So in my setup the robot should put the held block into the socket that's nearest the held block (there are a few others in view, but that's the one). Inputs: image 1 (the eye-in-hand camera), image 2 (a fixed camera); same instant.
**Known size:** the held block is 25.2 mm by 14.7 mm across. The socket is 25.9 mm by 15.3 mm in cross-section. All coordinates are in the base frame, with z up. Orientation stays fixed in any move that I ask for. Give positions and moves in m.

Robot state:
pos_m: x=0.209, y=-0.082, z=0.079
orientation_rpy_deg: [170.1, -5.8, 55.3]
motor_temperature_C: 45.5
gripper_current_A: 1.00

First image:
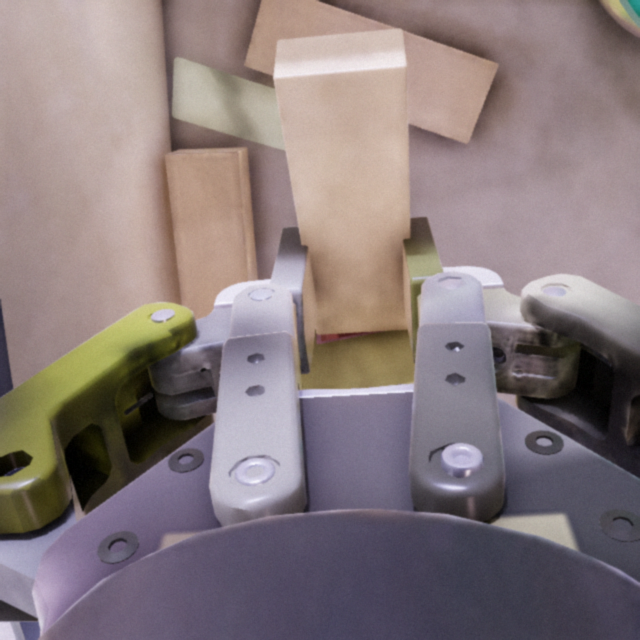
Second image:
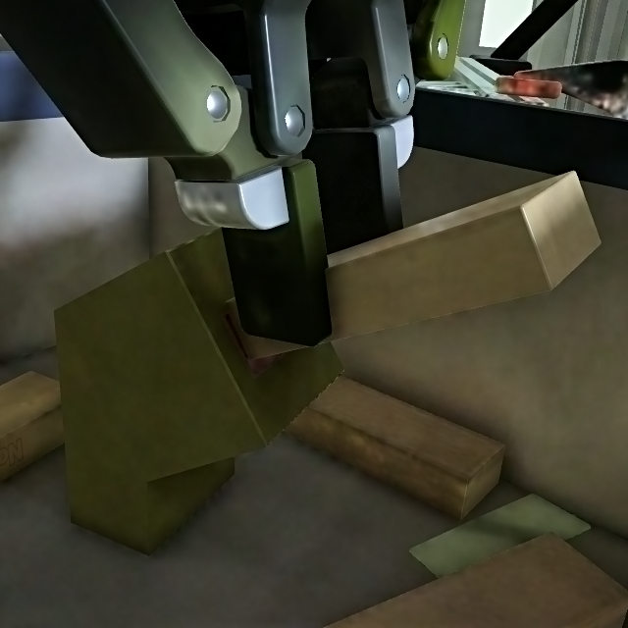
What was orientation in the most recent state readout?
[170.1, -5.8, 55.3]
